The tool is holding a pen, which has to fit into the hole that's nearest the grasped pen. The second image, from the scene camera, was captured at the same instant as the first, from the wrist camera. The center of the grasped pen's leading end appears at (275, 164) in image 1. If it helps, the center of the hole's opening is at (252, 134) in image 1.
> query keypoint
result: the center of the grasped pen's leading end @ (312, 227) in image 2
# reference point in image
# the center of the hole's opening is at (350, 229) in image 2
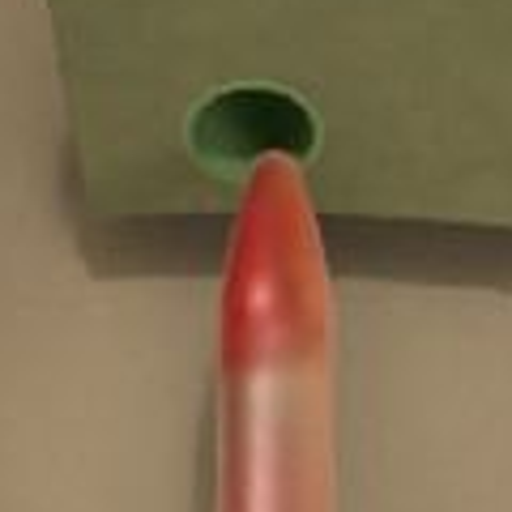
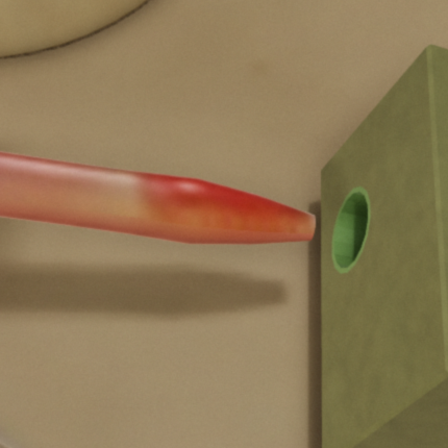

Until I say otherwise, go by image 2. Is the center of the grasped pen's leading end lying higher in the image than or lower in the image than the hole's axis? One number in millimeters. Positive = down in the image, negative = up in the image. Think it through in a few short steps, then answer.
Leading end at (312, 227), hole at (350, 229)
Gap along the axis ≈ 8.0 mm
Pushed straight in, it lands at (355, 237)
Its miss has a component of 6.4 px down in the image
Scale that way ≈ 5.92 px/mm
Offset = 6.4 / 5.92 = 1.1 mm
Answer: 1.1

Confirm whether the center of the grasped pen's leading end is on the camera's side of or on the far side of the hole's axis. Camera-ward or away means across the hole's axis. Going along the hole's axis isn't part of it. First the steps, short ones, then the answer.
Image 2: leading end at (312, 227), hole at (350, 229)
Image 1: leading end at (275, 164), hole at (252, 134)
Let g be the gap along the axis, d the offset away from image 2's camera, and s the offset downward in image 2
s ≈ 1.1 mm
In image 2 it looks 6.3 mm out along the axis: 0.92 g + 0.38 d = 6.3
In image 1 it looks 2.4 mm across the axis (right is positive): -0.52 d + 0.86 s = 2.4
Solving: g = 8.0 mm, d = -2.8 mm
Answer: camera's side

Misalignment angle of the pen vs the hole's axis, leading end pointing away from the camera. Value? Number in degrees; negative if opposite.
-7

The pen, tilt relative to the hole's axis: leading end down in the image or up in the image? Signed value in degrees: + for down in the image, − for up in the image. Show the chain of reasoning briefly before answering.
Leading end at (312, 227)
30 mm back along its center line: (128, 202)
If it were straight, that would be at (135, 188)
The difference has a component of 15.0 px down in the image
At about 6.4 px/mm, that's 15.0 / 6.4 = 2.3 mm
Its rear end leans asin(2.3 / 30) = 4° that way, so its leading end points up in the image
Answer: -4
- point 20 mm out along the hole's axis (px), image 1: (250, 250)
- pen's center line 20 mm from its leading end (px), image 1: (276, 313)
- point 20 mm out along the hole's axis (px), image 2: (240, 205)
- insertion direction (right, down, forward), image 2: [0.88, 0.21, 0.42]
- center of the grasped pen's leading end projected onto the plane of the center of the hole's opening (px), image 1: (275, 122)

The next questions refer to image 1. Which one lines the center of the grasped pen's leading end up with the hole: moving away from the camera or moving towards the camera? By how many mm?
1.8 mm away

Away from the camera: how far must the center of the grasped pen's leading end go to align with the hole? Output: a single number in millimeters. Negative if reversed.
1.8
